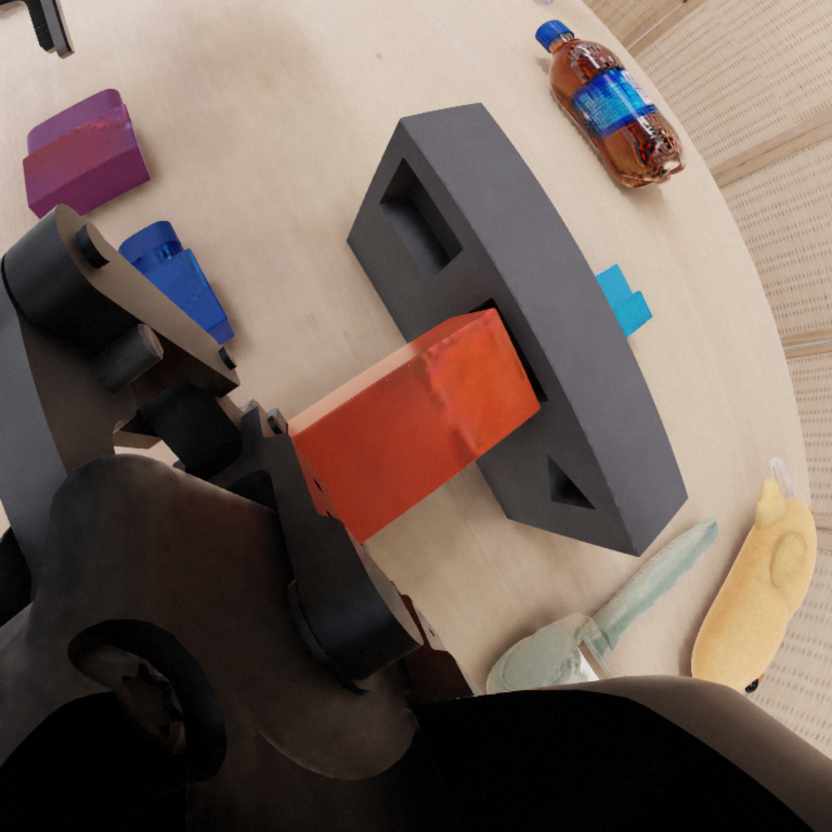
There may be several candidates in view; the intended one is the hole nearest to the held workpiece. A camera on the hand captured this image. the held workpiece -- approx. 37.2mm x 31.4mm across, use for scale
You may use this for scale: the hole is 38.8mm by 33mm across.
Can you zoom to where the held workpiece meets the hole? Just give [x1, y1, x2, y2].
[220, 240, 580, 600]
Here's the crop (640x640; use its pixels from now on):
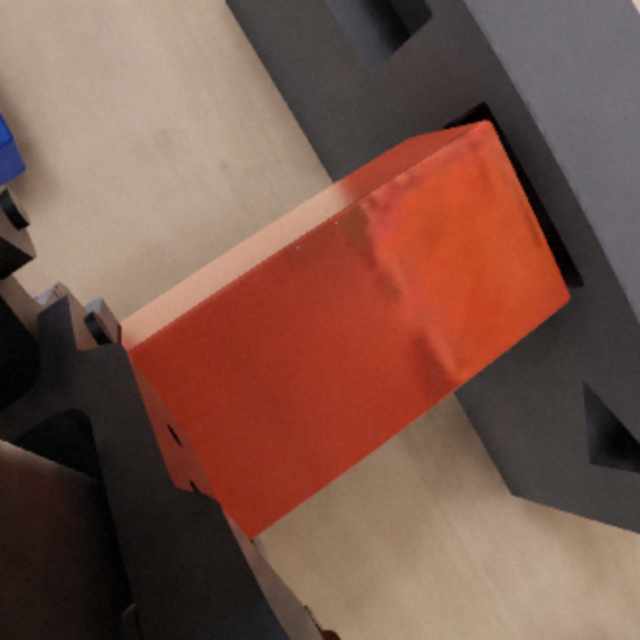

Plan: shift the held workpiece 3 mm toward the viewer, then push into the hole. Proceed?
No. That move goes the wrong way. Tilt the held workpiece's rear end 3° toward the viewer, pivoting on its leading end. Roll it 9° anticlockwise, as seen from its rear end. Shift the held workpiece 3 mm away from the viewer. Then guide it straight in.

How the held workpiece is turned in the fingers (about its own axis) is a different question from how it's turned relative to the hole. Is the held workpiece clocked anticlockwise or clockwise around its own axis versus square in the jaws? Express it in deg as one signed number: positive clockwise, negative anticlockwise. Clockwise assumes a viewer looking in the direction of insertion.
-1

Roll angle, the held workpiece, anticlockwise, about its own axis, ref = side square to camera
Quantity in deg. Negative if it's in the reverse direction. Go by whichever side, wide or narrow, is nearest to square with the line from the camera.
-17

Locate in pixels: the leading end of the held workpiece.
[489, 211]

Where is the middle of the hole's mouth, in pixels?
[492, 209]

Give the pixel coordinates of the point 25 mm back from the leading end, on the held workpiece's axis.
[390, 279]

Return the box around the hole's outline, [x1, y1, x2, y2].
[412, 100, 585, 298]

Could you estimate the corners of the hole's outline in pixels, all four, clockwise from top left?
[412, 146], [484, 100], [585, 286], [497, 298]

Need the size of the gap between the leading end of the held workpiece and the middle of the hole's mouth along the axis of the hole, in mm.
2

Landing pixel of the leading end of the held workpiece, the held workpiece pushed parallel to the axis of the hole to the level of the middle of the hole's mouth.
[498, 205]

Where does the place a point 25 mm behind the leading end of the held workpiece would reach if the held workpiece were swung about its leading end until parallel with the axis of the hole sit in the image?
[390, 274]
